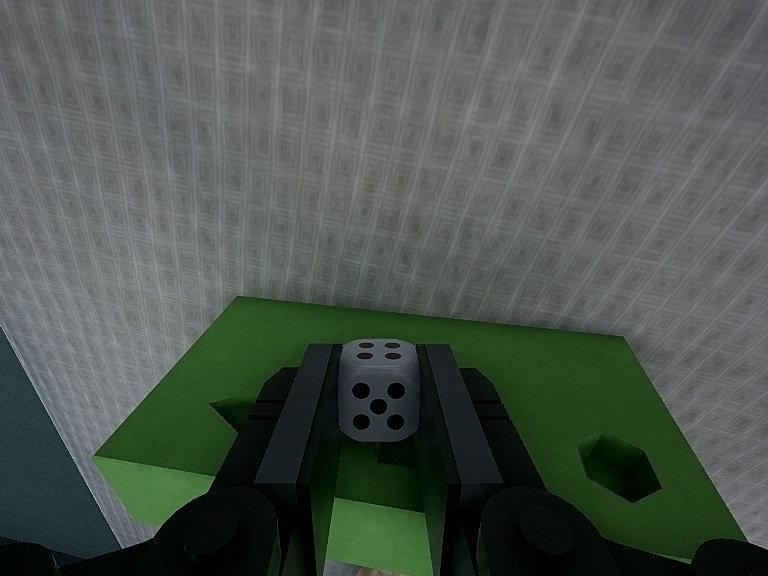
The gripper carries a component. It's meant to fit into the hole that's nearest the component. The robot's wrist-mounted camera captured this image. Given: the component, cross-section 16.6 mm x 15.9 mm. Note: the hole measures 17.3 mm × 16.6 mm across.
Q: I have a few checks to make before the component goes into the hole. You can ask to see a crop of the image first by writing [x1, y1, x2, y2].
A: [240, 280, 480, 520]
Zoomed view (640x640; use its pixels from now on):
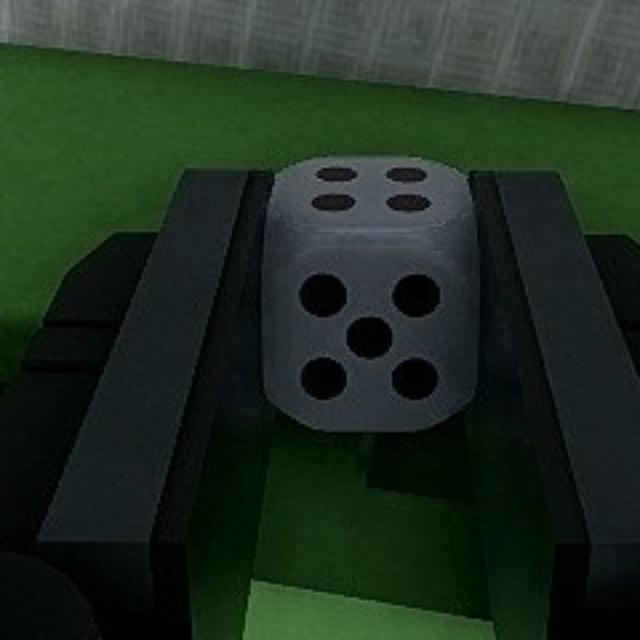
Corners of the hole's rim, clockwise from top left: (385, 320), (572, 346), (572, 520), (352, 485)
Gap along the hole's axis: 4.4 mm

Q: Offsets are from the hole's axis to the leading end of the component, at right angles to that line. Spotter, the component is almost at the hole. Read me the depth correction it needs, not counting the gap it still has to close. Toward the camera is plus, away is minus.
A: -0.7 mm

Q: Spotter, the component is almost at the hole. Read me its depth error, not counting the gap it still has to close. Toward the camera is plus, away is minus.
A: +0.7 mm
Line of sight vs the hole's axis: 36°

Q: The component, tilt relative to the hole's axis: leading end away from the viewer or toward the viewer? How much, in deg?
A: 20° toward

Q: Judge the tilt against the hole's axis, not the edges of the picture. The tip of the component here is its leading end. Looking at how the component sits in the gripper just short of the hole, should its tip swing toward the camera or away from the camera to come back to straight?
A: Its tip should swing 20° away from the camera.
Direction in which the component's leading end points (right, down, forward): [-0.01, 0.98, 0.22]
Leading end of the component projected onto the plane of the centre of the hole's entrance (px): (369, 410)

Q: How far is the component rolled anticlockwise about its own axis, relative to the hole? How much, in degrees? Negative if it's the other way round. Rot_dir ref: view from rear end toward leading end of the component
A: +9
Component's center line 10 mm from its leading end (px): (370, 265)
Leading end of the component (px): (370, 376)
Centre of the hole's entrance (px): (469, 410)
